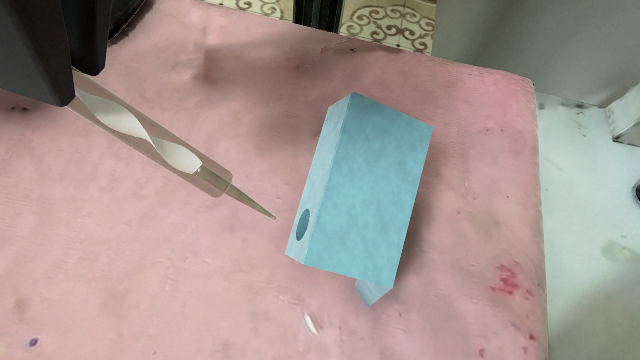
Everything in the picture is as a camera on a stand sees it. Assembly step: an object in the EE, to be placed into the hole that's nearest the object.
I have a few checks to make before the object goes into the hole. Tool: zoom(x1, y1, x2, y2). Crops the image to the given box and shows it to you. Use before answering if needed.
zoom(160, 120, 350, 310)
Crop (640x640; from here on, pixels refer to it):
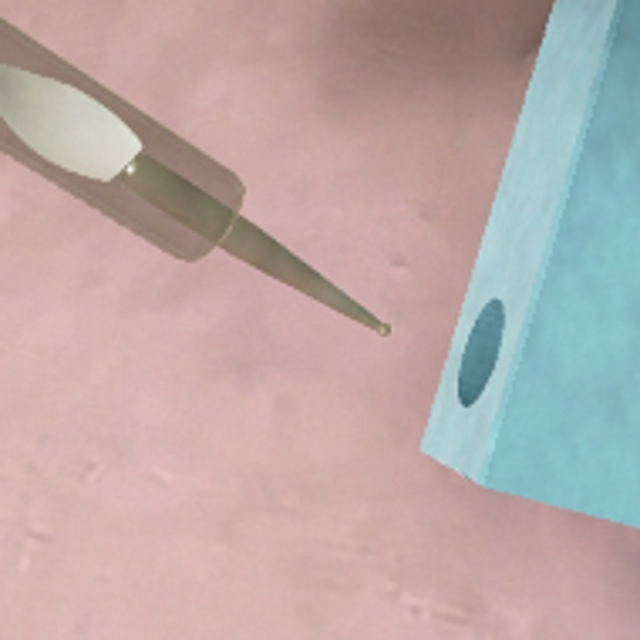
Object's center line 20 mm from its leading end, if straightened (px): (145, 260)
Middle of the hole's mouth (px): (480, 352)
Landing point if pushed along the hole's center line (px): (479, 360)
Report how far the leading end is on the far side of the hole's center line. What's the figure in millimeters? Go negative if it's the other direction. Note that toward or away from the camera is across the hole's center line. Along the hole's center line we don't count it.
0
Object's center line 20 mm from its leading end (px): (182, 200)
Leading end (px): (389, 333)
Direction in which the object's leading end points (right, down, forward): [0.72, 0.54, 0.43]
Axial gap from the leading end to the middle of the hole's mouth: 8 mm
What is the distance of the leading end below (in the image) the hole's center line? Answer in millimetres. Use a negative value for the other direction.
+1
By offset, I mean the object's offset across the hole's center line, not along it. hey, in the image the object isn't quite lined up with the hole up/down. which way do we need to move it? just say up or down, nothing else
up
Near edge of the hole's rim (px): (497, 357)
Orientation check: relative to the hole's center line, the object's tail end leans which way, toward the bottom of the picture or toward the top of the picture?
Up
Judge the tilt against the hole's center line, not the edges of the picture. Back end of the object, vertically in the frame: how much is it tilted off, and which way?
15°, up
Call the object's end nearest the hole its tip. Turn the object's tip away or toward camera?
toward
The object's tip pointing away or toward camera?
away
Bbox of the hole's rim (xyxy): [458, 298, 504, 407]
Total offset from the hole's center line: 1 mm
